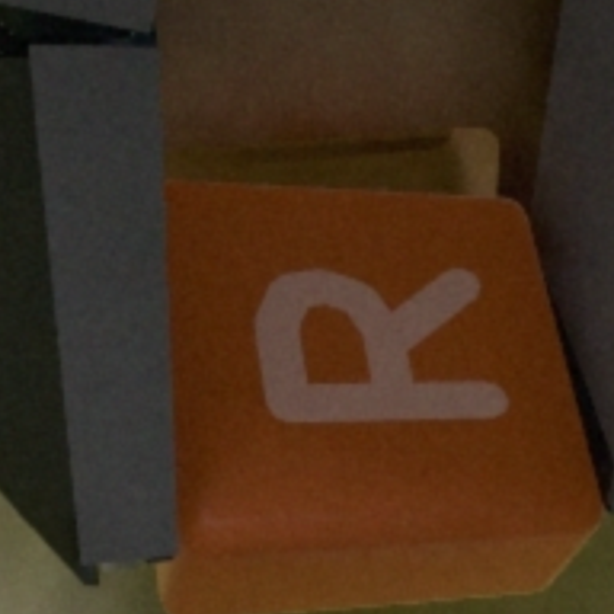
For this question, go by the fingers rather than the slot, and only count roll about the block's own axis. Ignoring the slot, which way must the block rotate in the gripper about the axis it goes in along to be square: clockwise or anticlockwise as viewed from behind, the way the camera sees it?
anticlockwise
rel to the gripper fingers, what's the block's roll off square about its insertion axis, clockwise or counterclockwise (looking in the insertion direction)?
clockwise
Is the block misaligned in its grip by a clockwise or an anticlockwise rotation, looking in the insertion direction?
Clockwise
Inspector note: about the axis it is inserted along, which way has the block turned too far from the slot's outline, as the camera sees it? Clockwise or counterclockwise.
clockwise
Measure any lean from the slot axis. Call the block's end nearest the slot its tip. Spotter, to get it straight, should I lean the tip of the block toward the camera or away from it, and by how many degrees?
Away from the camera, 14.5°
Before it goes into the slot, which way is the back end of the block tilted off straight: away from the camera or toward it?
The back end is tilted 14.5° away from the camera.
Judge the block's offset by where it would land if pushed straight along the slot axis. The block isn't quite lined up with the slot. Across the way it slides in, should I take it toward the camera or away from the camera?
away
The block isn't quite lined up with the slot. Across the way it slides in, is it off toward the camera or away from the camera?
toward
